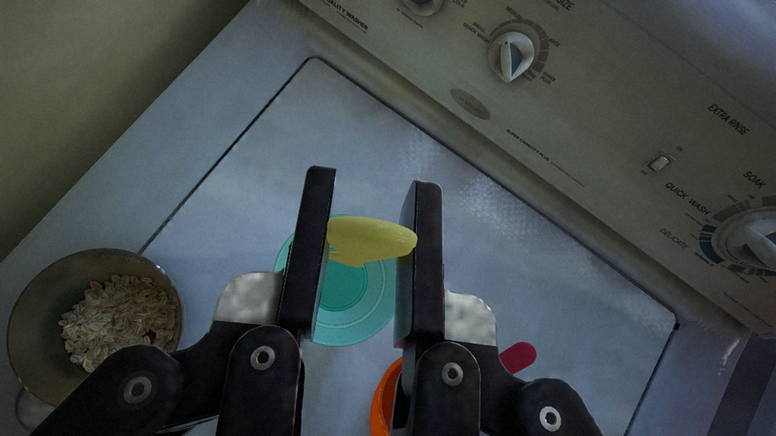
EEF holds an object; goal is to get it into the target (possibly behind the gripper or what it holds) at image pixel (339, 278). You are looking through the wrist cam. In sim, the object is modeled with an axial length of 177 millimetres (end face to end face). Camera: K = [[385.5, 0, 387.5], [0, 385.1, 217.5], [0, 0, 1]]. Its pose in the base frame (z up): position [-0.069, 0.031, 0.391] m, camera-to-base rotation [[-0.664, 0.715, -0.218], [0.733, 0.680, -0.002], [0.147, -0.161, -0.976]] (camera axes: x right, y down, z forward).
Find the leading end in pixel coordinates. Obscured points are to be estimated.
[353, 266]

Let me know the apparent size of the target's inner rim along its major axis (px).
129

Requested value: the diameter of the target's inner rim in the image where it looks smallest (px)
126

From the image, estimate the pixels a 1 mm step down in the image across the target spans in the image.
1.5

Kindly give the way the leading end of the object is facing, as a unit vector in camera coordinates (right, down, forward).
[-0.13, 0.16, 0.98]

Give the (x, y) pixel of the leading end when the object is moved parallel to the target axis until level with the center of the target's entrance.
[353, 266]

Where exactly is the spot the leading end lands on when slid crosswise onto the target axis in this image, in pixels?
[340, 278]

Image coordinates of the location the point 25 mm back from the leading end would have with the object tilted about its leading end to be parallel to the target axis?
[356, 264]

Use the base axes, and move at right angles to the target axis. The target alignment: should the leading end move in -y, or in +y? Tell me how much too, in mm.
0.9 mm -y

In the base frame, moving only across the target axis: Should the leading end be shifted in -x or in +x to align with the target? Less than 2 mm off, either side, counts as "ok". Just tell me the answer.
+x

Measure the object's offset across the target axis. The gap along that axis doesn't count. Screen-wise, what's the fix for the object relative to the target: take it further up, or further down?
Take it further down on the screen.

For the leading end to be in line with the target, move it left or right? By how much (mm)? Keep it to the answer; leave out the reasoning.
8.6 mm left

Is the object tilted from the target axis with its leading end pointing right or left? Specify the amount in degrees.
0.8° right

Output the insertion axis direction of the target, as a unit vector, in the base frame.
[0.00, 0.00, -1.00]

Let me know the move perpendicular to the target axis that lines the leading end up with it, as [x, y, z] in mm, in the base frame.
[11.8, -0.9, 0.0]

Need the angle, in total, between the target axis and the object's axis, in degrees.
0.9
